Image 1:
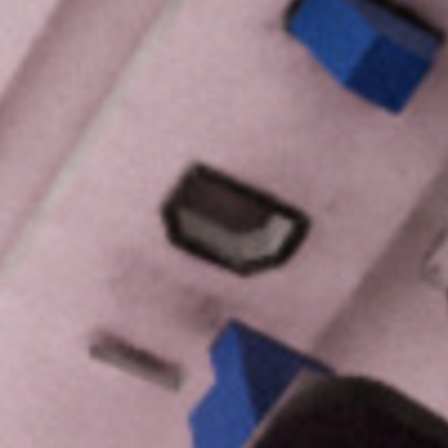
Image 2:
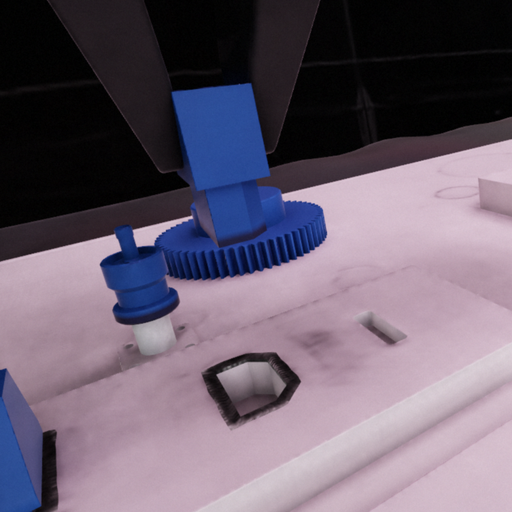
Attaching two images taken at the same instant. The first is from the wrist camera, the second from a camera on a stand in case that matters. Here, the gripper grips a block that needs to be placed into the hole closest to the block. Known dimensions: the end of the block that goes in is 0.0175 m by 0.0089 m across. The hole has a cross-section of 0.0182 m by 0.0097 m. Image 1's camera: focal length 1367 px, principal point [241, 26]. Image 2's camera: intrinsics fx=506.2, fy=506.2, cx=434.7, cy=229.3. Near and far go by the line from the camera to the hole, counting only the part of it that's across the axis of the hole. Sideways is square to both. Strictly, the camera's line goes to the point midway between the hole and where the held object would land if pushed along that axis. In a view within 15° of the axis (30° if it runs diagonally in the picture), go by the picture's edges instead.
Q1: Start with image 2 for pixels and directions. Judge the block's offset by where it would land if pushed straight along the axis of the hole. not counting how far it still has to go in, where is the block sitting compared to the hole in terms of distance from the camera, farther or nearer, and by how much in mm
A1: farther, 4 mm
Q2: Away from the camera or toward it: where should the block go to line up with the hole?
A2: Toward it
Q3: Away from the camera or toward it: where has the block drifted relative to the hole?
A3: Away from it
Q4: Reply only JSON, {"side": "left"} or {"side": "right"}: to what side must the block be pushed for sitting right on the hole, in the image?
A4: {"side": "left"}
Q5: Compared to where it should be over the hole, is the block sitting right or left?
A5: right
